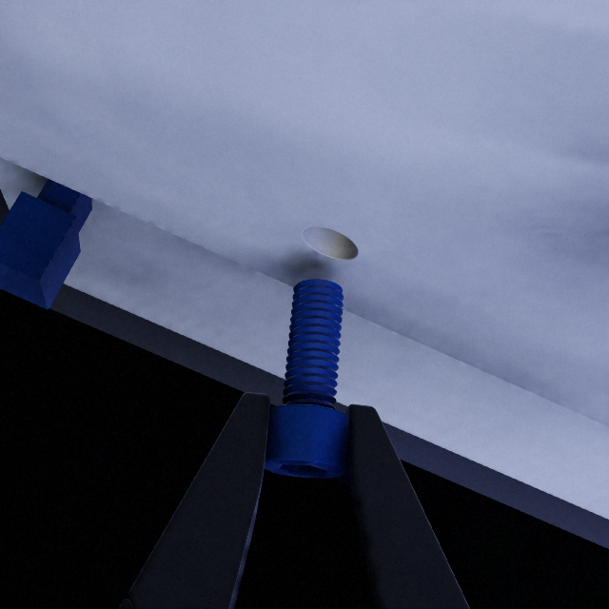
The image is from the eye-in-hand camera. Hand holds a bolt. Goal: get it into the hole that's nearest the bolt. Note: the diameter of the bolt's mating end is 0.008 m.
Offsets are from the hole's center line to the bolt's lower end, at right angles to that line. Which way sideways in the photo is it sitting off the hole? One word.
right
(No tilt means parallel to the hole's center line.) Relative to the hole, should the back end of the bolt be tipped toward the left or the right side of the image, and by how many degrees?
Toward the left side, 15 degrees
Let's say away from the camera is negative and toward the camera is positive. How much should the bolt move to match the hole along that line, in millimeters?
+4.4 mm
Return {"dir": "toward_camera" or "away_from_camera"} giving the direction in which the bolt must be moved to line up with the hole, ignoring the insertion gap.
{"dir": "toward_camera"}
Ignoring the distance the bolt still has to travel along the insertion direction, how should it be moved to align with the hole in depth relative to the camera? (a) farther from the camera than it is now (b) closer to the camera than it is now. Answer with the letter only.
b
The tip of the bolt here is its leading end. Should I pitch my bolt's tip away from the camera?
No.
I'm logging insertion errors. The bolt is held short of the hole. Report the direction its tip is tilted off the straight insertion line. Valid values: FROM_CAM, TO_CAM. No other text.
FROM_CAM
